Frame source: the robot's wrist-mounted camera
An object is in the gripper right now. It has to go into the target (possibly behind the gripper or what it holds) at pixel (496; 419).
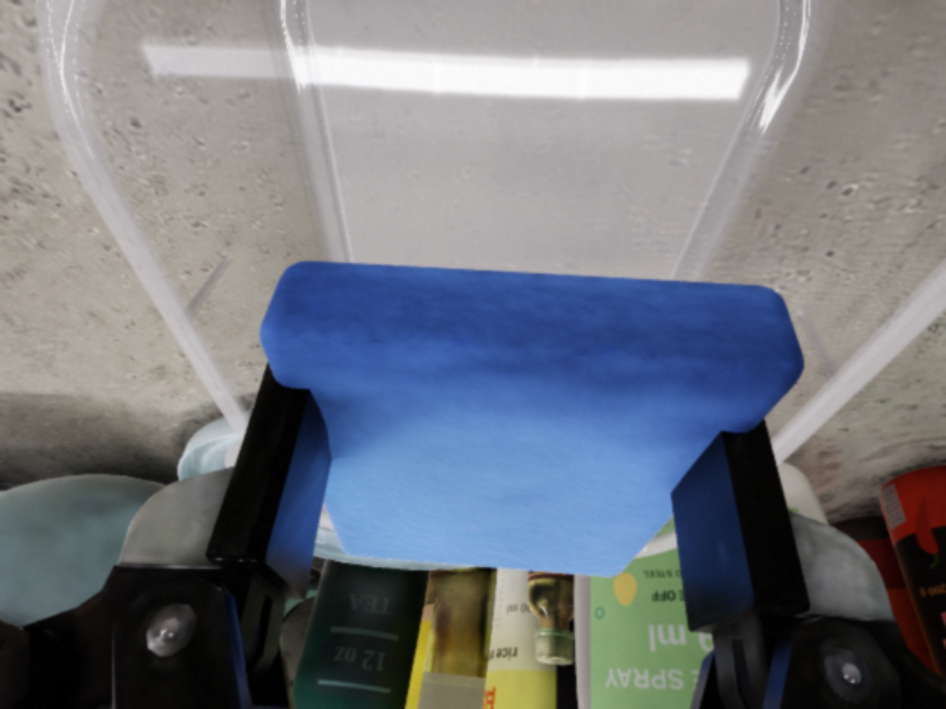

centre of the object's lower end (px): (498, 421)
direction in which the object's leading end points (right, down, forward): [0.08, -0.79, 0.61]
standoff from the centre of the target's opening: 3.8 mm
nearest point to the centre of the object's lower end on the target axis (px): (495, 435)
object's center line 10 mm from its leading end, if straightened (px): (494, 466)
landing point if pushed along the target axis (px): (499, 405)
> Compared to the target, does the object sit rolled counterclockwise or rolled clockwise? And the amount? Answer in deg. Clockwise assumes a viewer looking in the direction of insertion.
1° clockwise
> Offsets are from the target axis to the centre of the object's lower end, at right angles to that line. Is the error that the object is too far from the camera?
No
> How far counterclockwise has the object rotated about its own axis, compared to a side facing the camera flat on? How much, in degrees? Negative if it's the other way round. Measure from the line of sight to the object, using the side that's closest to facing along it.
-4
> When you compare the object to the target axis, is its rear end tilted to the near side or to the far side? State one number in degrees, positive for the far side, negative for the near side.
-1
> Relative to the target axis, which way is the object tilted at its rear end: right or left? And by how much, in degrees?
1° right
